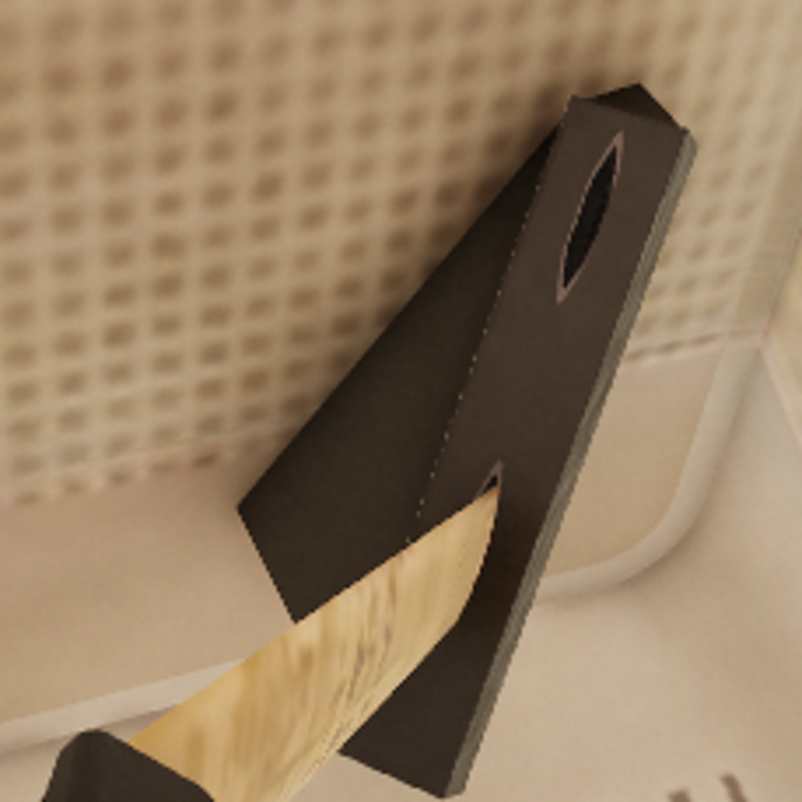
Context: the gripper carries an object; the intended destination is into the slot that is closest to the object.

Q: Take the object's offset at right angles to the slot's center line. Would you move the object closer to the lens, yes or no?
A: No
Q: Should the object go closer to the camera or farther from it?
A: Farther
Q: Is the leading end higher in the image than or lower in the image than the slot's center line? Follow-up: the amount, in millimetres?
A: 1.8 mm lower
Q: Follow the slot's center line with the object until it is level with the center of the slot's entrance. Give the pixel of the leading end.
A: (482, 555)
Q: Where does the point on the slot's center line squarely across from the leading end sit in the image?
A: (463, 545)
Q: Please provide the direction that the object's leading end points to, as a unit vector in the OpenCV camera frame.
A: [0.19, -0.04, 0.98]
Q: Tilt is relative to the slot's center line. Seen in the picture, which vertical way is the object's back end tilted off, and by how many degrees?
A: Down, 9°
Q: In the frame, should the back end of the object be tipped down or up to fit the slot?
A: up
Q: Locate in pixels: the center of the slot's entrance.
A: (470, 546)
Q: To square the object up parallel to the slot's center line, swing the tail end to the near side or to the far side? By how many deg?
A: 8° to the far side
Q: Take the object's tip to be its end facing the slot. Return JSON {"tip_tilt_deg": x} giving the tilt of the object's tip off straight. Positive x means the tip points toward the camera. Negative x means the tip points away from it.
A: {"tip_tilt_deg": -8}
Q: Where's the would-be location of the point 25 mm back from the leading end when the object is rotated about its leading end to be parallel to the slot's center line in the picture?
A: (443, 551)
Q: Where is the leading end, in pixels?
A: (476, 555)
